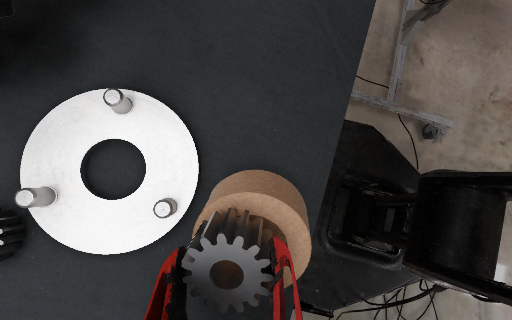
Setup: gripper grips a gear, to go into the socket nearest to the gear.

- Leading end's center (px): (235, 243)
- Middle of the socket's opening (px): (250, 247)
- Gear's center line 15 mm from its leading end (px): (230, 260)
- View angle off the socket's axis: 36.9°
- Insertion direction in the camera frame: [0.10, -0.32, 0.94]
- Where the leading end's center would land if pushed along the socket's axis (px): (238, 231)
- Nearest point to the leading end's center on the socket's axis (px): (247, 260)
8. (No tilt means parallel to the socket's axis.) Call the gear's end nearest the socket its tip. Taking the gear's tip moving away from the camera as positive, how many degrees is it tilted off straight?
3.4°
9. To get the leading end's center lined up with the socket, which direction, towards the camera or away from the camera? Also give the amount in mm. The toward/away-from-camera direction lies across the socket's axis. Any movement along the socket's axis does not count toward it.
9.0 mm away
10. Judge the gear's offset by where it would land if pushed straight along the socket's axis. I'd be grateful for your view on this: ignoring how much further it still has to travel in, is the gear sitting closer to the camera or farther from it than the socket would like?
closer
